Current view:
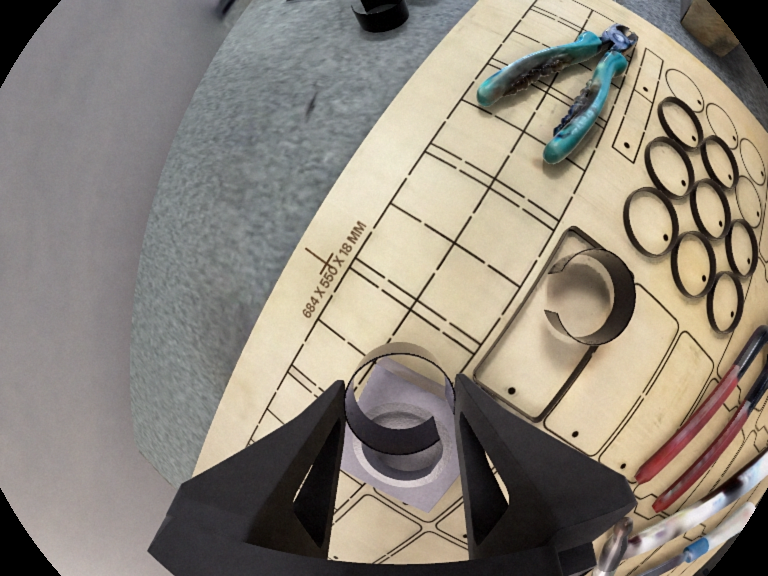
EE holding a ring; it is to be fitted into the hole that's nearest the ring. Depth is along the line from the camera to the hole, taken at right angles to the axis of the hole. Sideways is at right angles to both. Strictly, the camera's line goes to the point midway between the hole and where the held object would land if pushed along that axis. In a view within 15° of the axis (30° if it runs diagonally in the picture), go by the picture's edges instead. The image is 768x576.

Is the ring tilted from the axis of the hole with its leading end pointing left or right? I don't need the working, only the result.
Left
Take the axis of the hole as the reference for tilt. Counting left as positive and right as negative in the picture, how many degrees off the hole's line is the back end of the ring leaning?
-11°
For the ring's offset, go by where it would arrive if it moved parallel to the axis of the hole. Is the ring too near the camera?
Yes
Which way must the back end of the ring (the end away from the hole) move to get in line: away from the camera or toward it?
Away from the camera
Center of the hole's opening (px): (400, 448)
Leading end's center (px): (399, 388)
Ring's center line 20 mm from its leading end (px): (399, 404)
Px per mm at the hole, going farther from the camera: 1.5
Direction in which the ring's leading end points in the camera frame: [0.05, 0.01, 1.00]
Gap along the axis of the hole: 18.4 mm
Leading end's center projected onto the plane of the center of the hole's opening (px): (407, 377)
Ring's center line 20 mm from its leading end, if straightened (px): (388, 404)
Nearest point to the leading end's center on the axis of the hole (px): (393, 465)
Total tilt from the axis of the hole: 13°
